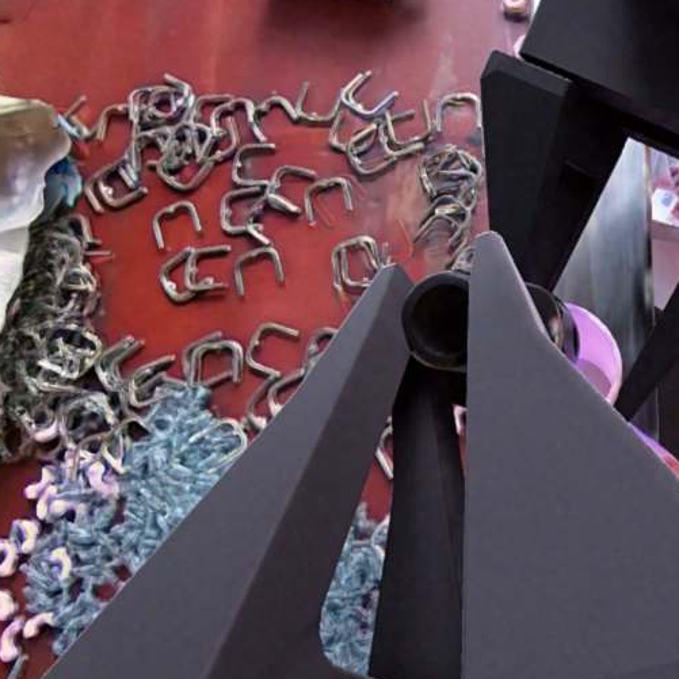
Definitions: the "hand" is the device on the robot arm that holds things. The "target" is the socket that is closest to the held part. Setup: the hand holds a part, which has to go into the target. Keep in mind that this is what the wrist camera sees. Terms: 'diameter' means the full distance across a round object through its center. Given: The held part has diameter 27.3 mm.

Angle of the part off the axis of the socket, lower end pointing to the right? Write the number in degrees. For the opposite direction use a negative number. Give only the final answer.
4
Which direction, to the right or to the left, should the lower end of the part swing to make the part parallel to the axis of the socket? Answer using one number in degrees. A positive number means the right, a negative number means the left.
-4
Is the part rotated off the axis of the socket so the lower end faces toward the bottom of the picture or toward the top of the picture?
up
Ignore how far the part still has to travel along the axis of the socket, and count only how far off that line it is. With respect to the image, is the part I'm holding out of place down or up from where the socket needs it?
up
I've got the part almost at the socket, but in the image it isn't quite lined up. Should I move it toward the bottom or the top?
bottom
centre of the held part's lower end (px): (520, 346)
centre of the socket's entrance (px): (552, 367)
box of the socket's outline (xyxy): [492, 308, 614, 429]
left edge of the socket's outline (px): (492, 368)
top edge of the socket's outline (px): (552, 308)
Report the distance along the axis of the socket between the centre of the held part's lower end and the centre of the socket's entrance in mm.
Can't tell exactly when looking along the axis: roughly 0 to 15 mm. A side view would help.
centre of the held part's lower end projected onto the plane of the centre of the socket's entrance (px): (522, 349)
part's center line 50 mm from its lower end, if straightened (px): (472, 274)
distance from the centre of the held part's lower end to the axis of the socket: 8.2 mm
